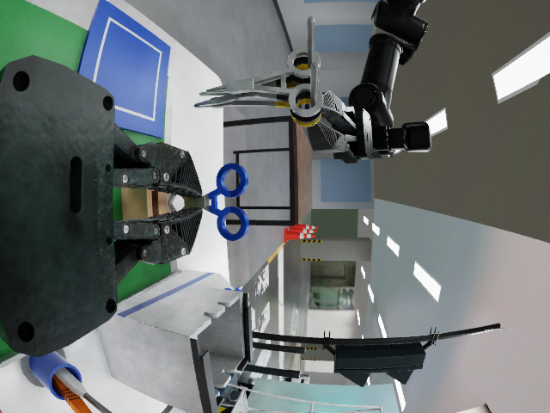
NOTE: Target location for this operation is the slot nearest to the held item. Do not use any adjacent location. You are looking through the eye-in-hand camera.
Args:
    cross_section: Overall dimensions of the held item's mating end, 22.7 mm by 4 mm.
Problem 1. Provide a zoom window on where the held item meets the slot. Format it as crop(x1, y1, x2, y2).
crop(140, 120, 260, 240)
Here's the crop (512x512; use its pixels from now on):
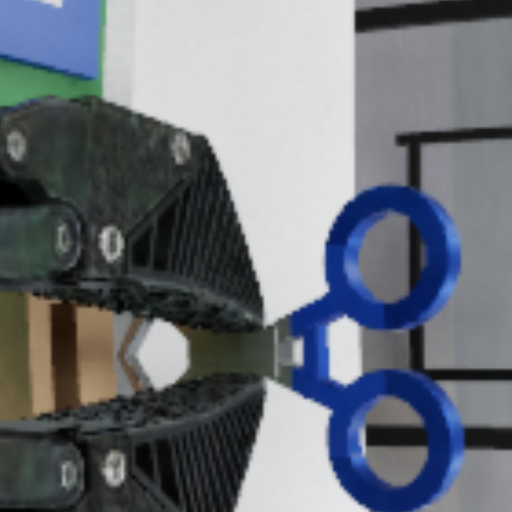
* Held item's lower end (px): (123, 355)
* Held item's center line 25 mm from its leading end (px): (208, 353)
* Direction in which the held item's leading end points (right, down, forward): [-0.94, 0.01, 0.33]
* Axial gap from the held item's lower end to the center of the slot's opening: 2.7 mm
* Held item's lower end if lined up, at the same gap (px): (74, 368)
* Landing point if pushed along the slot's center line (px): (113, 355)
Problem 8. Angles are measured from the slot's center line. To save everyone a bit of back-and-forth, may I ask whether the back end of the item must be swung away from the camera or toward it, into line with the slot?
Away
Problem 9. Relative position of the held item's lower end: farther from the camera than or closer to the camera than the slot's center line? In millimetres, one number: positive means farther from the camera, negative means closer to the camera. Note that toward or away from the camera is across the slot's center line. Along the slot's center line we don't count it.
16.8
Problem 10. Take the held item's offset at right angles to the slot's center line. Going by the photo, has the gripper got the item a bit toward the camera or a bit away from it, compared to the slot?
A bit away from the camera, 16.8 mm.
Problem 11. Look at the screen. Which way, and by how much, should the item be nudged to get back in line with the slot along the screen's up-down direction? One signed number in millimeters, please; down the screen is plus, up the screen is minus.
+2.5 mm
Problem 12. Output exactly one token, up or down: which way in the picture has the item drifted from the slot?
up
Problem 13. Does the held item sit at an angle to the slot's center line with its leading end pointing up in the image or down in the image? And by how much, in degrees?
0 degrees
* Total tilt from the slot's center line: 6 degrees
